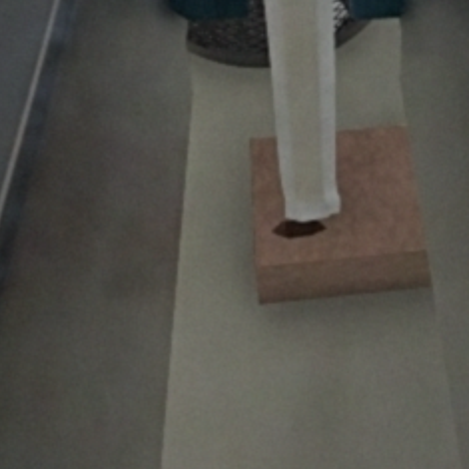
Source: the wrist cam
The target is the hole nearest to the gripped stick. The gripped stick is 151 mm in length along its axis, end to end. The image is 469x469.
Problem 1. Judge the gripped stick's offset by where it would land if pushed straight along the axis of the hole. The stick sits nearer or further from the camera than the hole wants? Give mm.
Nearer, 5 mm.
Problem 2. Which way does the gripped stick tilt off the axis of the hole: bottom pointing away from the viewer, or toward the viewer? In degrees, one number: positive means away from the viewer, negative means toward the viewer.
0
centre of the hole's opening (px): [299, 228]
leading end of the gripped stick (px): [312, 214]
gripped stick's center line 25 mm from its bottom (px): [308, 144]
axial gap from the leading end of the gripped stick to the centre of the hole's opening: 17 mm
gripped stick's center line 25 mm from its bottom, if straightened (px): [310, 143]
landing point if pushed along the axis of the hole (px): [313, 256]
